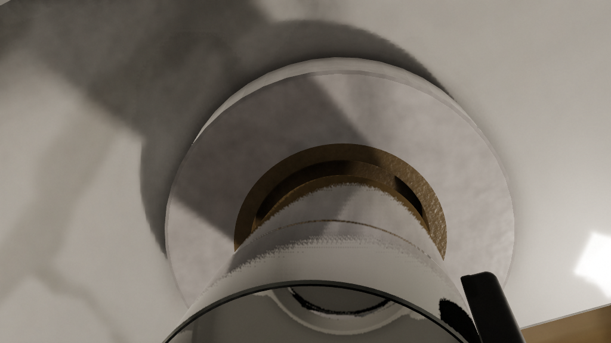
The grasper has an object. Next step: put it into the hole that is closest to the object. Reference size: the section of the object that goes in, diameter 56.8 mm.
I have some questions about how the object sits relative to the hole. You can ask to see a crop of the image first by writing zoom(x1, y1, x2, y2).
zoom(210, 3, 550, 343)
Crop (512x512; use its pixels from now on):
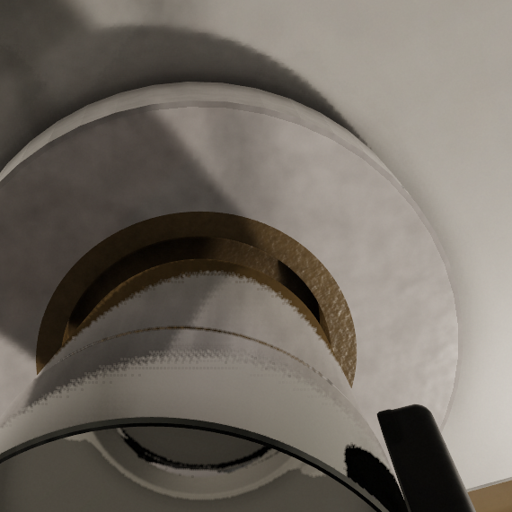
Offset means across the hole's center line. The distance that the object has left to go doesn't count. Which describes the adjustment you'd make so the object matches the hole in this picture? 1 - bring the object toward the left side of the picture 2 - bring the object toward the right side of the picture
1
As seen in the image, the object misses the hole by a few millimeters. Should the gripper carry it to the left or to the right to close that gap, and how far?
To the left, 1 mm
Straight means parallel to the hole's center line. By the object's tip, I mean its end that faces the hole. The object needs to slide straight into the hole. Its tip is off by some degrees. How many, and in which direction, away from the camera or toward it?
5 degrees, away from the camera.
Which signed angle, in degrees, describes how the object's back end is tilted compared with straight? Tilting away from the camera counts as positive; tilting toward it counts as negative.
-5°
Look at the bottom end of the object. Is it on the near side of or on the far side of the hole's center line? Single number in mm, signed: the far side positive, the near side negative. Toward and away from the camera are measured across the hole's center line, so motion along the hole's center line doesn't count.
-5
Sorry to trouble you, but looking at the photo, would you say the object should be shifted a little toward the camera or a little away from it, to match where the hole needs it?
away
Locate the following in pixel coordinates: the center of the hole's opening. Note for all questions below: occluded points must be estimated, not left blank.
[195, 363]
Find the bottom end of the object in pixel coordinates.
[201, 374]
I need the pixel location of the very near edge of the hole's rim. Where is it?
[187, 235]
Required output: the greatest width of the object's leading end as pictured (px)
228 px
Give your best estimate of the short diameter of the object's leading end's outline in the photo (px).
210 px
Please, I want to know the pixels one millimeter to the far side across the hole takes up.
4.0
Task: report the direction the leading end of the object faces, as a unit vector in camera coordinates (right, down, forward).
[0.10, -0.27, 0.96]
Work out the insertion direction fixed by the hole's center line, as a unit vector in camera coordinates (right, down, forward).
[0.02, -0.34, 0.94]
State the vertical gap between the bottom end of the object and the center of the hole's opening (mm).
15 mm
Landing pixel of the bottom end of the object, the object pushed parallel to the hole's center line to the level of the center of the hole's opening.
[199, 345]
